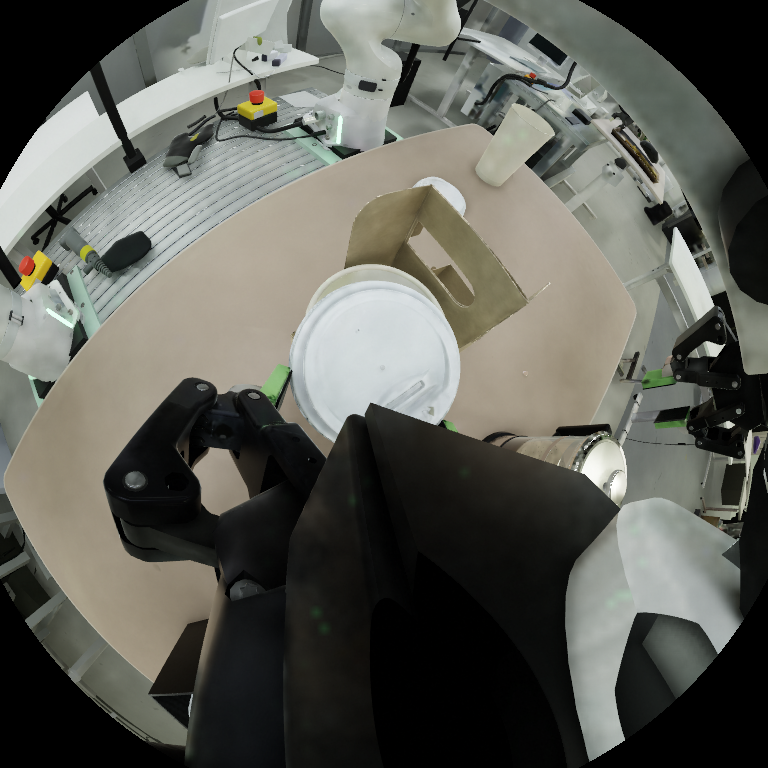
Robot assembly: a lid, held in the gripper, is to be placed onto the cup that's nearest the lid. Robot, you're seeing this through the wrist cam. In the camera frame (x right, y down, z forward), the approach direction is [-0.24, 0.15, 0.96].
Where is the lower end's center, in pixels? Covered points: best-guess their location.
(377, 367)
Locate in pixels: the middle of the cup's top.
(381, 329)
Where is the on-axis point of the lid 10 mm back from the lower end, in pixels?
(382, 367)
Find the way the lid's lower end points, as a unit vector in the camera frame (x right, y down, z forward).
[-0.23, -0.06, 0.97]
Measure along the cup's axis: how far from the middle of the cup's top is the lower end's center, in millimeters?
10.1 mm
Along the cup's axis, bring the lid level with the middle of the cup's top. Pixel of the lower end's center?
(373, 370)
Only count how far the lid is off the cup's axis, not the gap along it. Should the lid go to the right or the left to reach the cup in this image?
The right
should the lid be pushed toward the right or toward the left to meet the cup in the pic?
toward the right
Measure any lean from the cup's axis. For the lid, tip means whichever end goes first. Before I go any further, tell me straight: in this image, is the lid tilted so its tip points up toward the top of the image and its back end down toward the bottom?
Yes
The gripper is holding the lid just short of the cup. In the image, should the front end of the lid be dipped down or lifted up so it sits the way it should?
down
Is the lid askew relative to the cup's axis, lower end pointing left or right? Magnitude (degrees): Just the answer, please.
0°
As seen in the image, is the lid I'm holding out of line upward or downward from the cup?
downward
